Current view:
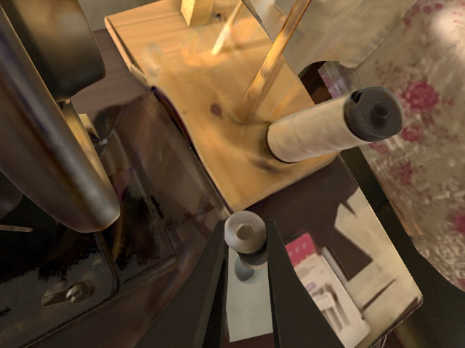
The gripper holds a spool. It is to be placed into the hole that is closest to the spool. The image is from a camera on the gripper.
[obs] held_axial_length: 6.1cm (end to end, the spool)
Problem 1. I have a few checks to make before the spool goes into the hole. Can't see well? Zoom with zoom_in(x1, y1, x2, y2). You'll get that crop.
zoom_in(130, 118, 360, 348)
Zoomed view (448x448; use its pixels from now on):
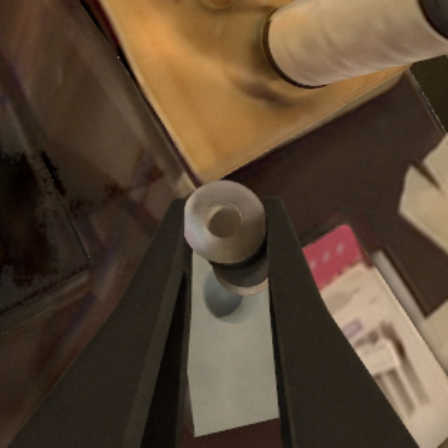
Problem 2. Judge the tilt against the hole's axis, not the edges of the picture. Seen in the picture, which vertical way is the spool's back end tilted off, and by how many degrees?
Up, 6°
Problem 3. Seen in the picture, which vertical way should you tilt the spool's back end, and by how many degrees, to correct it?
Down, 6°
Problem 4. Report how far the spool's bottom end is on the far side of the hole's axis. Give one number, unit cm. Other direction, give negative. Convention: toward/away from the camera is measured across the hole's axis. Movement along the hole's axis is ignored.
-0.68
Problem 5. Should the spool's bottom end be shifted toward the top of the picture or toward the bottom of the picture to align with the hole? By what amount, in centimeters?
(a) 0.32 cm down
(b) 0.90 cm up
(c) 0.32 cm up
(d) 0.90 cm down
d
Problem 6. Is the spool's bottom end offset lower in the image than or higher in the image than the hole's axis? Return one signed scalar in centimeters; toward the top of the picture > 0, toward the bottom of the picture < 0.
0.90
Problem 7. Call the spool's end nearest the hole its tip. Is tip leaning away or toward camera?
away
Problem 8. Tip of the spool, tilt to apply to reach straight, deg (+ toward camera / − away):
23°
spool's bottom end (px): (245, 263)
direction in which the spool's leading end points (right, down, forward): [0.16, 0.40, 0.90]
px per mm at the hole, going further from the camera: 2.6
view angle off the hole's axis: 17°
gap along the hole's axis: 3.53 cm
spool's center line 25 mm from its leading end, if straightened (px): (273, 261)
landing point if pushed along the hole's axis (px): (216, 264)
